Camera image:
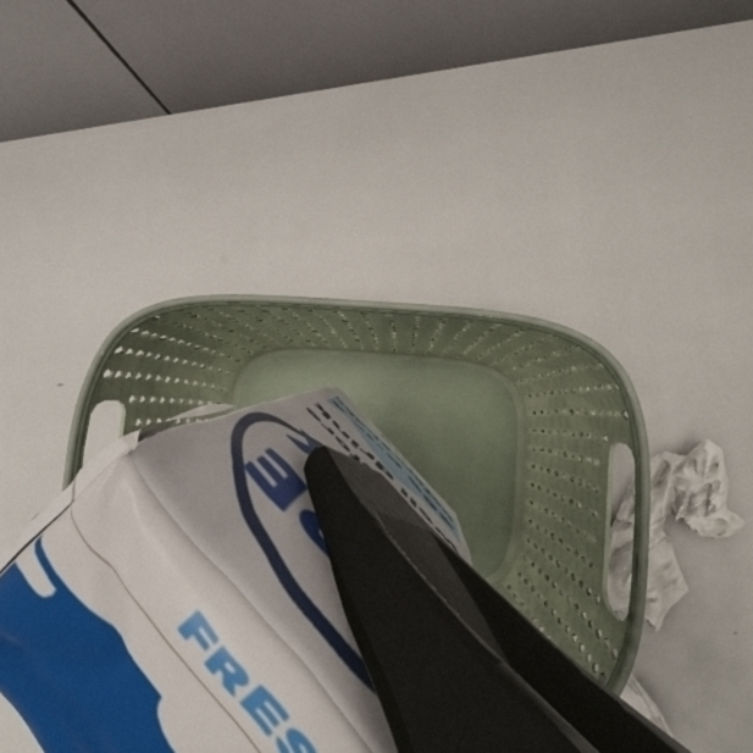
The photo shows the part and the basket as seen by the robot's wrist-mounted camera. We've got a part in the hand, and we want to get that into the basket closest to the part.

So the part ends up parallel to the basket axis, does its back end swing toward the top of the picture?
yes
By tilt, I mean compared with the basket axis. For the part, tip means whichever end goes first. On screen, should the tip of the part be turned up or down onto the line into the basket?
down
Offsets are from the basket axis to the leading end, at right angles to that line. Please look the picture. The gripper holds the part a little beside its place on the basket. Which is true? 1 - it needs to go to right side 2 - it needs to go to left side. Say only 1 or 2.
2
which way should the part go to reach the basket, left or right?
left
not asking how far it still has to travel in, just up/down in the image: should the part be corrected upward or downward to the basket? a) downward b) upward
a
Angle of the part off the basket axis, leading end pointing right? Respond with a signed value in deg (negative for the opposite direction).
1
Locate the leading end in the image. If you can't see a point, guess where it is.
(361, 482)
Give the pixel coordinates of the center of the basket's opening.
(341, 510)
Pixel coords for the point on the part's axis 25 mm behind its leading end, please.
(347, 506)
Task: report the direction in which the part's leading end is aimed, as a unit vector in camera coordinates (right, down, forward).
[0.10, -0.01, 0.99]
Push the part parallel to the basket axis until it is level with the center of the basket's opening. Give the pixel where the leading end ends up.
(362, 481)
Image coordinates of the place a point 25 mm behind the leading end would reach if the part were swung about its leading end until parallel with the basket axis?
(350, 500)
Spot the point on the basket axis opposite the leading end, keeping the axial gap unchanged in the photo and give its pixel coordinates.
(340, 512)
